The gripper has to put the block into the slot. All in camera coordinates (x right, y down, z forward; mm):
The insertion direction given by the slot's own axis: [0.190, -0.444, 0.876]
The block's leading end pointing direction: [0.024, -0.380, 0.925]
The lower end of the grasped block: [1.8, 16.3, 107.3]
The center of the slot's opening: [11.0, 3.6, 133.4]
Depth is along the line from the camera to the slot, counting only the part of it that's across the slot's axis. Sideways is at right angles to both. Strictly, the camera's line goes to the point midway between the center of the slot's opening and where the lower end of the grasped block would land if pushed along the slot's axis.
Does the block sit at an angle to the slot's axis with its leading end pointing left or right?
Left

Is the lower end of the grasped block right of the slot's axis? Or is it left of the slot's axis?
Left

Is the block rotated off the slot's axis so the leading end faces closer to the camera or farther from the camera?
Farther
